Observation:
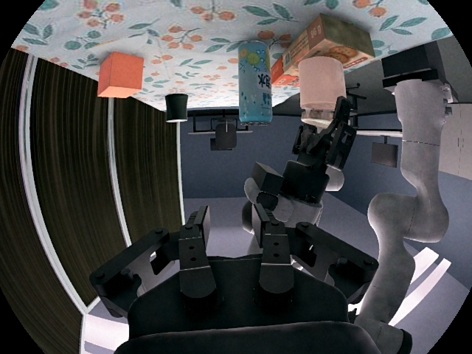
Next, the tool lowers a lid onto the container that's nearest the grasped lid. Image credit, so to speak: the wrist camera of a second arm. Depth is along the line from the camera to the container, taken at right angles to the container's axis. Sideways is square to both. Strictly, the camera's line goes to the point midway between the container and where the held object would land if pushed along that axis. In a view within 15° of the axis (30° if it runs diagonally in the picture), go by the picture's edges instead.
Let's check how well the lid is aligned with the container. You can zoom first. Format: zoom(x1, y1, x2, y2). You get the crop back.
zoom(270, 70, 370, 170)
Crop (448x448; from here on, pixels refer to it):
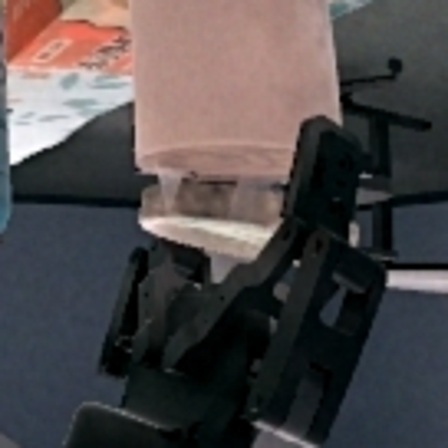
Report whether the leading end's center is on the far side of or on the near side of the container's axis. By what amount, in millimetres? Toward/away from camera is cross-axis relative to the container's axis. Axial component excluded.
Can't tell exactly from this view: probably between 18.0 mm to the near side and 9.0 mm to the far side. I'd look again from closer, or from another side.
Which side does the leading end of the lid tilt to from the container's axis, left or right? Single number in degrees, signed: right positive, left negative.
8
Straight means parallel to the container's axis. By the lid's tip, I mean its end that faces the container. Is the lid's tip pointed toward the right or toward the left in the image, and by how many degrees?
Toward the right, 8°
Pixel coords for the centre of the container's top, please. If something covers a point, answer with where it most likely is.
(239, 160)
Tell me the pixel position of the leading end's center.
(250, 211)
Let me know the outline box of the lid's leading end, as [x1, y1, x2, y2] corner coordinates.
[143, 182, 358, 238]
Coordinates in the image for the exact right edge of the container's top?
(339, 163)
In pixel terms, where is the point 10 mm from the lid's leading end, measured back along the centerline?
(247, 238)
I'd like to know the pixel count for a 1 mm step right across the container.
2.7
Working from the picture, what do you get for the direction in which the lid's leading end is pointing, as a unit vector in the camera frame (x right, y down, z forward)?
[0.13, -0.97, -0.22]
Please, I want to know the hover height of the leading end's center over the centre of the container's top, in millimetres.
18.8 mm
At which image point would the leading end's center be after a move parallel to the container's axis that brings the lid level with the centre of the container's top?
(249, 161)
